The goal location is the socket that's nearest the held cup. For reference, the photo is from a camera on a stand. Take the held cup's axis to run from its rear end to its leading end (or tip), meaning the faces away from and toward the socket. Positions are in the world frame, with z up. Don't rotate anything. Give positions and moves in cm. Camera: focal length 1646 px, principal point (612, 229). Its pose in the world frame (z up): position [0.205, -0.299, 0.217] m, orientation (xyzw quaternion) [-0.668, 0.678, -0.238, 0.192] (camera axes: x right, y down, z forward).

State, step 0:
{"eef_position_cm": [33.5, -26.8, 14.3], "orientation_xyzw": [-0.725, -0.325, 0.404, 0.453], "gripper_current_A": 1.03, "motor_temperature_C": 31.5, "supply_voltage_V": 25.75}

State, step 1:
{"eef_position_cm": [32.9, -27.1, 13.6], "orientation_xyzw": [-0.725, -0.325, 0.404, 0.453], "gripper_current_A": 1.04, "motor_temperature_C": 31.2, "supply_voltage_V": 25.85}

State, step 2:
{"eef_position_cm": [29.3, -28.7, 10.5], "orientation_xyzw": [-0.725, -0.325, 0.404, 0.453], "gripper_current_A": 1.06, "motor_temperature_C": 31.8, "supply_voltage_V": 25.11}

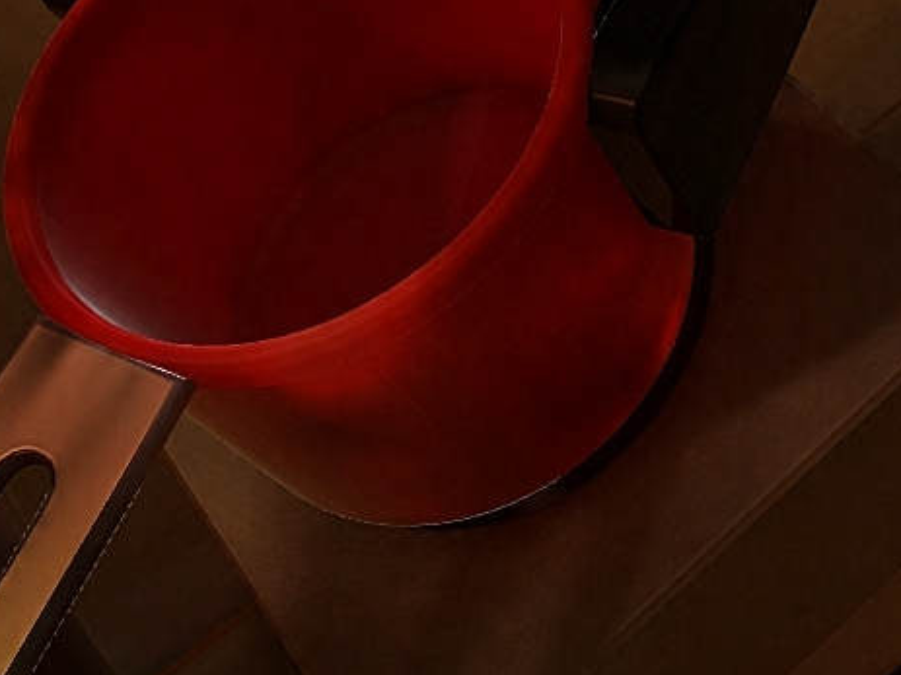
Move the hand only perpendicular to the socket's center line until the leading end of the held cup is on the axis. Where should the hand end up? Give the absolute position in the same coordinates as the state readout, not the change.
[29.6, -28.6, 10.5]
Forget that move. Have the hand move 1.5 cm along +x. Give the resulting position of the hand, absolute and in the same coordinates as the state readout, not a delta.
[30.8, -28.7, 10.5]
